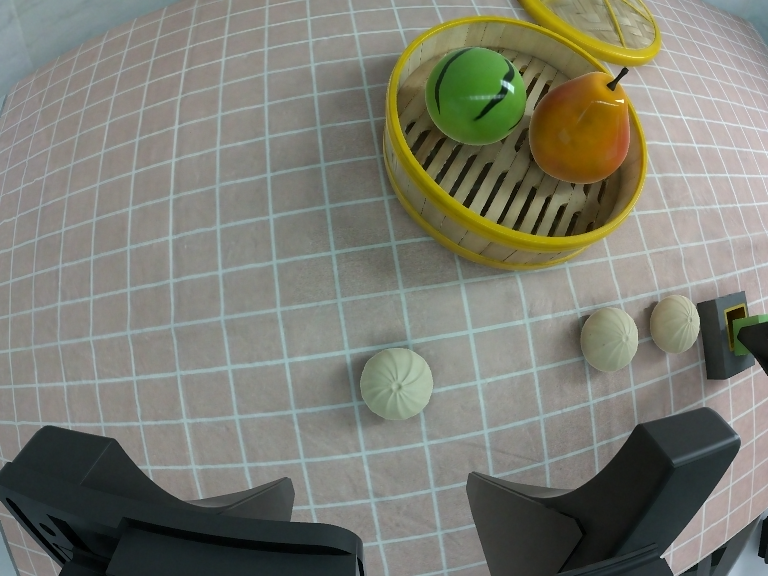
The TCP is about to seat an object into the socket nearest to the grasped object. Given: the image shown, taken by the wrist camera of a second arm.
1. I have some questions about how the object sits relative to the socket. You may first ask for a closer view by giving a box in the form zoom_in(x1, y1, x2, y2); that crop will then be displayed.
zoom_in(658, 280, 768, 390)
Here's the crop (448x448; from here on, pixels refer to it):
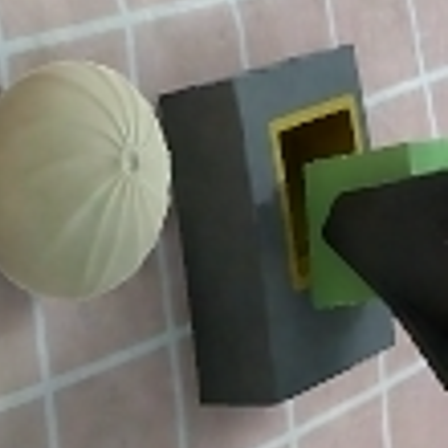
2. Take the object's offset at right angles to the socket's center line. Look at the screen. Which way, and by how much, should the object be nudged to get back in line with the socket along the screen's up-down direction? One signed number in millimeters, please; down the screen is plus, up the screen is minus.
-10.5 mm
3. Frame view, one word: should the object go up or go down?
up
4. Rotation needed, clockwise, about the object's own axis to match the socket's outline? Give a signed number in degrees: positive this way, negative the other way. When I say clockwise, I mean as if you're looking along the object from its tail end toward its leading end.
-8
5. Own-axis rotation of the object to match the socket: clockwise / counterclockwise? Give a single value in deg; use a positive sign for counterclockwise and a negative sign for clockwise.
8
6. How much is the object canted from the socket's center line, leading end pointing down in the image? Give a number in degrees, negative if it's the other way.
1
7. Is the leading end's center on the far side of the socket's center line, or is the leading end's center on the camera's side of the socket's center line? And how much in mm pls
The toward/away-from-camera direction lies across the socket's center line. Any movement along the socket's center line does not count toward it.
3.0 mm to the far side
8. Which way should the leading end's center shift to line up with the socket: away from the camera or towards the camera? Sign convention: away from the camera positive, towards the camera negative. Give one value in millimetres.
-3.0
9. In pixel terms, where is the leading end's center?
(341, 231)
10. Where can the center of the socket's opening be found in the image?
(326, 190)
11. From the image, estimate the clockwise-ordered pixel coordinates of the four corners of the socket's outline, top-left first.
(277, 131), (349, 106), (370, 246), (298, 278)
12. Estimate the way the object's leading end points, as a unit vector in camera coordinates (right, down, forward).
[-0.07, 0.18, 0.98]
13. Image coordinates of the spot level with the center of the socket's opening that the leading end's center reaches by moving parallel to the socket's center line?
(335, 232)
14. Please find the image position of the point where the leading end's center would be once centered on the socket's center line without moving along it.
(332, 189)
